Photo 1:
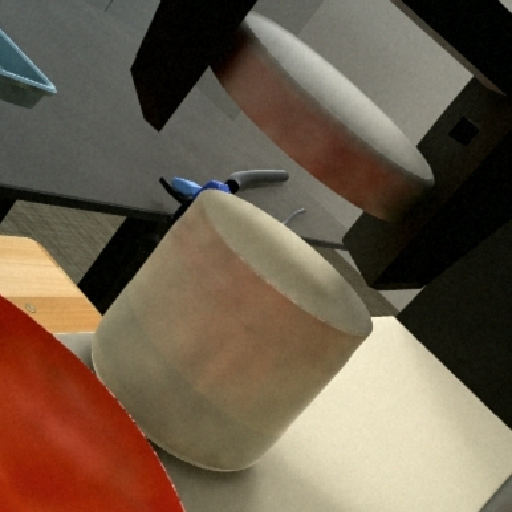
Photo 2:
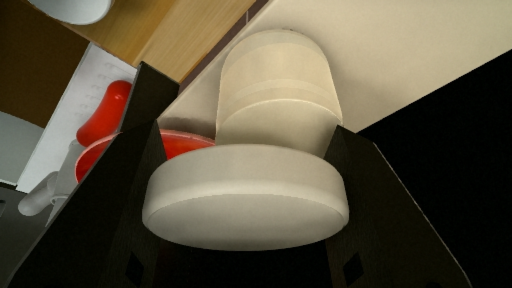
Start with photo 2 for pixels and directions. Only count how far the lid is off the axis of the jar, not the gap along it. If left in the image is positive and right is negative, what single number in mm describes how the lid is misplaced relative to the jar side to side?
+9 mm
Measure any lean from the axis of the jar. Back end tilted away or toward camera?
away
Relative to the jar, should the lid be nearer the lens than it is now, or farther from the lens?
Farther
